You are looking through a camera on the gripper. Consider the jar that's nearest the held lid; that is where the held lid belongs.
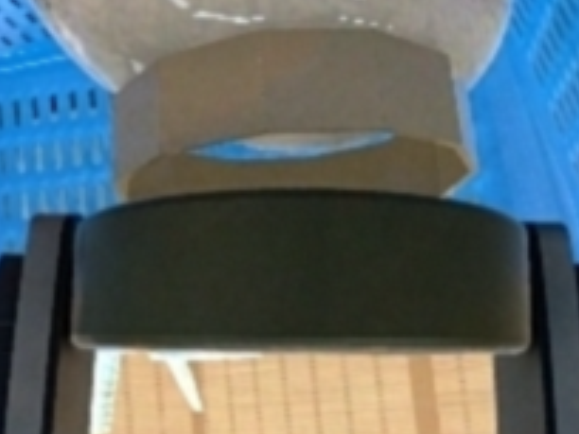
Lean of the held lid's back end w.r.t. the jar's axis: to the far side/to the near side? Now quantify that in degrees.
Far side, 2°
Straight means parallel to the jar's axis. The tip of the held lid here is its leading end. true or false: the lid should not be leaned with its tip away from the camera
false
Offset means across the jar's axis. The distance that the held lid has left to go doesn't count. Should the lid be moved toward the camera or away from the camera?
away from the camera
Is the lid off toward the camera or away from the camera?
toward the camera
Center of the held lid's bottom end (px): (301,234)
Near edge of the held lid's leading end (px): (296,184)
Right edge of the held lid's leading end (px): (518,235)
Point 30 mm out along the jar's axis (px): (310,377)
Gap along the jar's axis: 9.1 mm
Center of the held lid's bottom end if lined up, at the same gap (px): (301,245)
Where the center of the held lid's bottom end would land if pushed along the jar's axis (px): (296,175)
